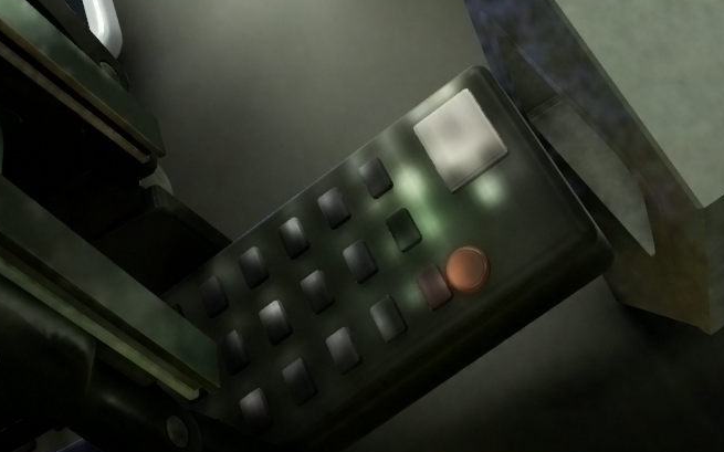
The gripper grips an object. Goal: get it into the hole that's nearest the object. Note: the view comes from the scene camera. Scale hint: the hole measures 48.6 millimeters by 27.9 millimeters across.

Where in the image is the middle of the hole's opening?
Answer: [571, 139]
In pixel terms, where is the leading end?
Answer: [551, 157]
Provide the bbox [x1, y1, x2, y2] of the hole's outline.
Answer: [495, 34, 654, 256]
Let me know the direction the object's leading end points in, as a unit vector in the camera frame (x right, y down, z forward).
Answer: [0.81, -0.58, -0.08]
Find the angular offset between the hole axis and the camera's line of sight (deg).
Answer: 77°
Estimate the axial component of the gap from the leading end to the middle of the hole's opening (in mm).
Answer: 3.7 mm
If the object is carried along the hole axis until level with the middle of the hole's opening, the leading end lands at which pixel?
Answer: [566, 147]
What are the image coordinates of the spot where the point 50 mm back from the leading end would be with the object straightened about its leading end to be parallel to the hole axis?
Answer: [335, 298]
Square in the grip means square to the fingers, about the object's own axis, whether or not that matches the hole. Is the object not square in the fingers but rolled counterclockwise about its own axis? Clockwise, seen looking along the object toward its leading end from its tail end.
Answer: No
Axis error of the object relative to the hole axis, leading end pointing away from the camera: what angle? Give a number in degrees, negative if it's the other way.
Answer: -14
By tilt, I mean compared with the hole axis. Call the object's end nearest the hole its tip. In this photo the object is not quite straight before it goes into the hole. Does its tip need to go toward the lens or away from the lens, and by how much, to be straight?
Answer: Away from the lens, 14°
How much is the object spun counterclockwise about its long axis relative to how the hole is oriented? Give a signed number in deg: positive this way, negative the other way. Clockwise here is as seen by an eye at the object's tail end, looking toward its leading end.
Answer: -12
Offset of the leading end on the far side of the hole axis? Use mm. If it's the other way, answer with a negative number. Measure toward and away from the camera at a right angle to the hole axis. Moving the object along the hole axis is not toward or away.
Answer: 7.1
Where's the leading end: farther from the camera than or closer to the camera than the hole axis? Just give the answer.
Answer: Farther
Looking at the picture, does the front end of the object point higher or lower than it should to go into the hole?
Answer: higher
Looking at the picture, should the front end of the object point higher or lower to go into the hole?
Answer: lower
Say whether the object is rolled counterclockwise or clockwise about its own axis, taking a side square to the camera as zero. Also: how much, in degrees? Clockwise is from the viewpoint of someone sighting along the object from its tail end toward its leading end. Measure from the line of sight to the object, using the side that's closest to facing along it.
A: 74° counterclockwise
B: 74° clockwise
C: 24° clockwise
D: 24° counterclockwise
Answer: D
